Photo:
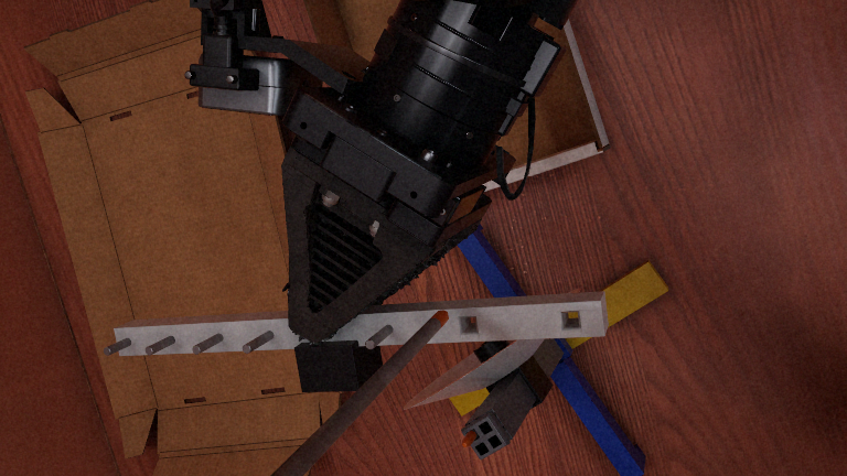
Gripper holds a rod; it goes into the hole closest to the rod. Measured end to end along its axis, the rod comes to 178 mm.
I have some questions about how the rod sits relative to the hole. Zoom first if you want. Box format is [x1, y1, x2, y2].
[400, 230, 520, 350]
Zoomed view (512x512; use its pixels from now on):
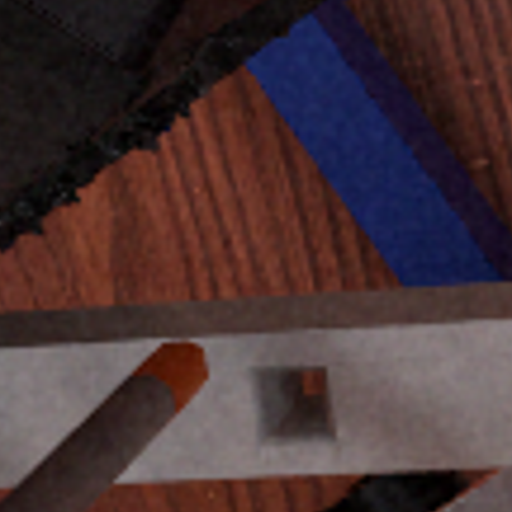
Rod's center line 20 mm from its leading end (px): [124, 424]
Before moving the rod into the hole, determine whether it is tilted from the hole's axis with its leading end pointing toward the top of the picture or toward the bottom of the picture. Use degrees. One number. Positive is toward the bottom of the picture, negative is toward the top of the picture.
-1
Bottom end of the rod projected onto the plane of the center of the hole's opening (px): [239, 314]
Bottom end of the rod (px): [192, 355]
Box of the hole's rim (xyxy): [254, 370, 330, 440]
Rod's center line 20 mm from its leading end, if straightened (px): [120, 418]
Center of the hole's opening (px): [292, 405]
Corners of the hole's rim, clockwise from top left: [254, 374], [321, 370], [330, 436], [264, 440]
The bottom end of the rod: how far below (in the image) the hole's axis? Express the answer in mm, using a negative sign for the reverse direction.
-8
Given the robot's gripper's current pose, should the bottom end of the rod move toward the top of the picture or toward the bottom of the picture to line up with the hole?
Down
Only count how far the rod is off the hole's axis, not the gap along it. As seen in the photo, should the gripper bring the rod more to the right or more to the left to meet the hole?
It should bring it more to the right.
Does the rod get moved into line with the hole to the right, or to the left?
right
